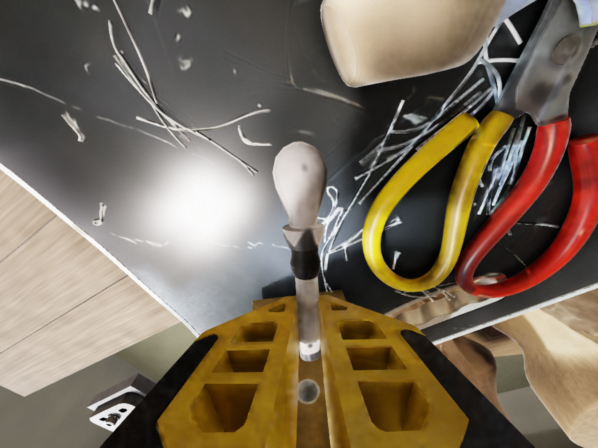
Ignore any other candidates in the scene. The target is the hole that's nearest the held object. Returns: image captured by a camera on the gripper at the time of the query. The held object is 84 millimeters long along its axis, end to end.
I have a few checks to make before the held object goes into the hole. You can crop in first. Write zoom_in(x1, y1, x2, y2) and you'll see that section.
zoom_in(220, 250, 390, 420)
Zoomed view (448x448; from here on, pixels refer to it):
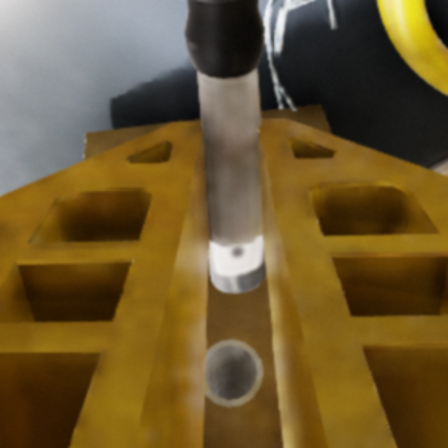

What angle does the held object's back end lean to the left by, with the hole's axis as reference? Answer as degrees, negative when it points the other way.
-1

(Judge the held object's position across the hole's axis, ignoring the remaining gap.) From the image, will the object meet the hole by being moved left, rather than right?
Yes

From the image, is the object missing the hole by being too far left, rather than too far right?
No

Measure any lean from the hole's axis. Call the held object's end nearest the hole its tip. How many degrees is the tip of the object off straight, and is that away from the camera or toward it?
11°, toward the camera

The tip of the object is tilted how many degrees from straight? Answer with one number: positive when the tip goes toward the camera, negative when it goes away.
+11°

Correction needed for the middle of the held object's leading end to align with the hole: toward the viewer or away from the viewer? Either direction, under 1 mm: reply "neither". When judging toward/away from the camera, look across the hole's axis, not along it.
away

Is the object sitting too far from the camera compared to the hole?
No

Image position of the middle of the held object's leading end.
(238, 282)

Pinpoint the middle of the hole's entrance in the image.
(230, 371)

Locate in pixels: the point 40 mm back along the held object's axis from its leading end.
(227, 52)

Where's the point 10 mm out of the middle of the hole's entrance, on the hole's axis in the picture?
(227, 340)

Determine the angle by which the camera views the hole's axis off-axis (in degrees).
26°

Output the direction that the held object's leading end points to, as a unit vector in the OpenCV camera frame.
[0.05, 0.96, 0.28]

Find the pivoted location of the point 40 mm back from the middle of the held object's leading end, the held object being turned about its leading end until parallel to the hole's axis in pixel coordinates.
(225, 87)

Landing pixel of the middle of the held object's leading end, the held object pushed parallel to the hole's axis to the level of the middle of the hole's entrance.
(245, 388)
